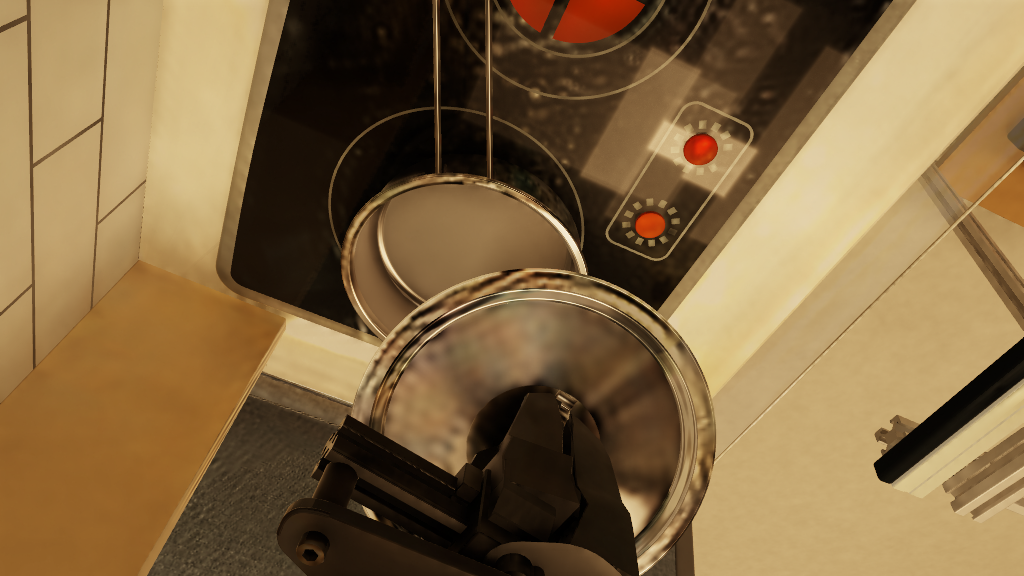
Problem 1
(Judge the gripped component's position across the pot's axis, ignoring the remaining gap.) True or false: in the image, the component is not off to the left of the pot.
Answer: True
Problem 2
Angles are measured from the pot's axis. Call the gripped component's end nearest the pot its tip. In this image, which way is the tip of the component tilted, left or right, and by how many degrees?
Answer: Left, 3 degrees
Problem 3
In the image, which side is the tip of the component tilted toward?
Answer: Left
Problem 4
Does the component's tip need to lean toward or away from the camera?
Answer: It needs to lean toward the camera.
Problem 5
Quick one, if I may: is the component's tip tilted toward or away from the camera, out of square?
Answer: Away
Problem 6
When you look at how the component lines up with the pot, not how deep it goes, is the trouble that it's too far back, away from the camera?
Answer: No
